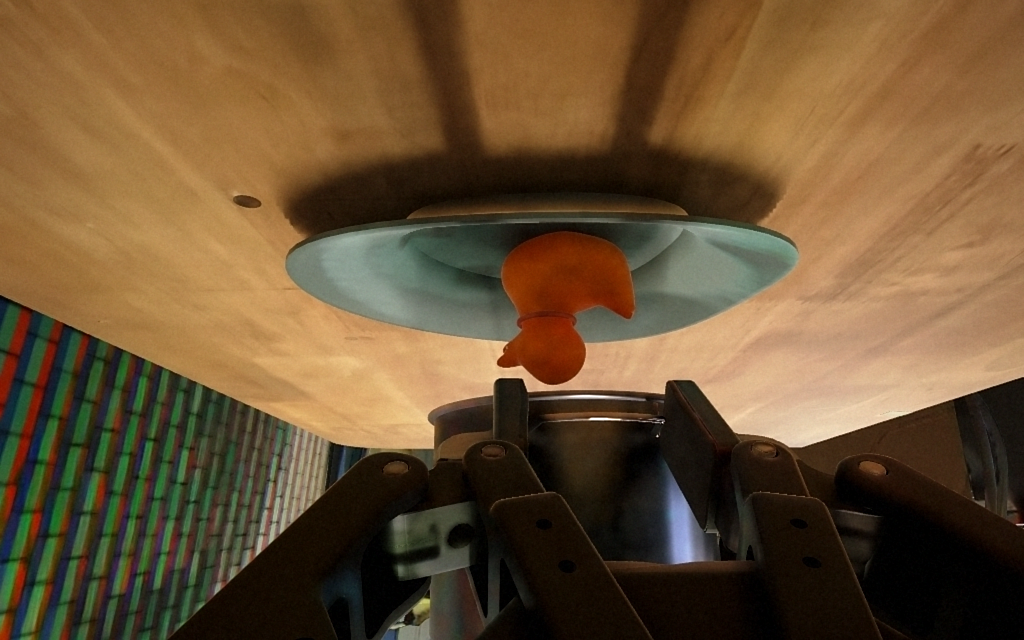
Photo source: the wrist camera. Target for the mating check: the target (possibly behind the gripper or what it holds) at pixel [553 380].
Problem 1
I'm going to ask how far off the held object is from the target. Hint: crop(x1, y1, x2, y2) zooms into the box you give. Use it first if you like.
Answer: crop(390, 240, 780, 630)
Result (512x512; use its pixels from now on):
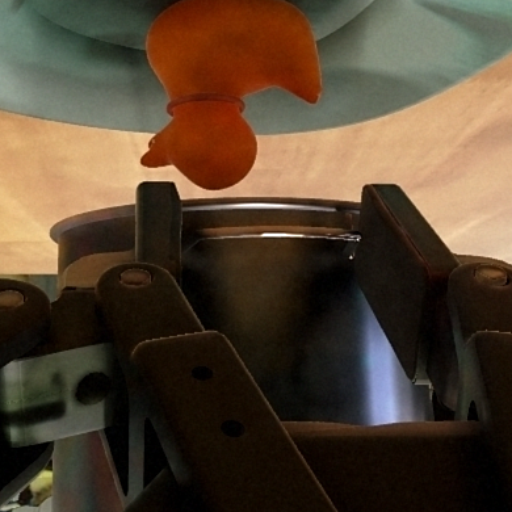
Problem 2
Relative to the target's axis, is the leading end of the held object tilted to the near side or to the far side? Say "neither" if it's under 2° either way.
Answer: neither
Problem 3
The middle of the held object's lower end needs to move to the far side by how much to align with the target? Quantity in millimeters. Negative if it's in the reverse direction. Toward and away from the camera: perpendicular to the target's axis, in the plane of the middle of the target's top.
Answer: +2
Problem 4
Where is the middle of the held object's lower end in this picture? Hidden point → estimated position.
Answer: (234, 231)
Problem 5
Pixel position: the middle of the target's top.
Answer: (214, 184)
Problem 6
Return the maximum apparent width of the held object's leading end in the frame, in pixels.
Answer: 375
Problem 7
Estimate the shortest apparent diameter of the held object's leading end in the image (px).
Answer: 61
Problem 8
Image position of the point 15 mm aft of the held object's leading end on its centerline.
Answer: (235, 289)
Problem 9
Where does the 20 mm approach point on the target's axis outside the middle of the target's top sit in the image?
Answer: (216, 259)
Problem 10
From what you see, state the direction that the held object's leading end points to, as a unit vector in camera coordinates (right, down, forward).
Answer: [-0.01, -0.95, 0.30]
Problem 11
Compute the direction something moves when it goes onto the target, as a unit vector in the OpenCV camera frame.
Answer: [0.00, -0.95, 0.31]
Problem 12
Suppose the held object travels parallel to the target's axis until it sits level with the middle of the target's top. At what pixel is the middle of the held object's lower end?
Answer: (232, 182)
